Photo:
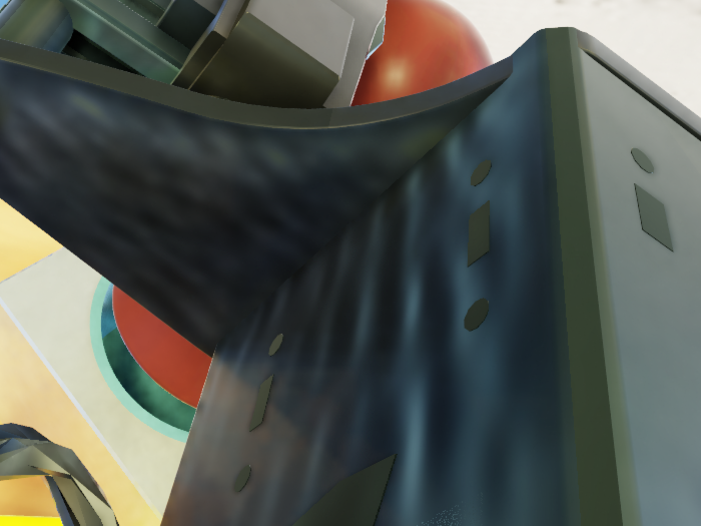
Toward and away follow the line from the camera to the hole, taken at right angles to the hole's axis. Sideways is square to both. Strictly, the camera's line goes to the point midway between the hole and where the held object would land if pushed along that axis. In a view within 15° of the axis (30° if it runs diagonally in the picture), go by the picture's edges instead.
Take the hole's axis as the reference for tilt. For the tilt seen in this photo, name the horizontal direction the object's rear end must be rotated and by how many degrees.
Left, 7°
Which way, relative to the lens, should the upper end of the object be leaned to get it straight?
Toward the lens
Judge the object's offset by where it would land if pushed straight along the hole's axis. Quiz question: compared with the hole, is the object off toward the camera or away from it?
Toward it
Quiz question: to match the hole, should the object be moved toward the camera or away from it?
Away from it
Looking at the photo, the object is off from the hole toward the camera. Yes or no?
Yes
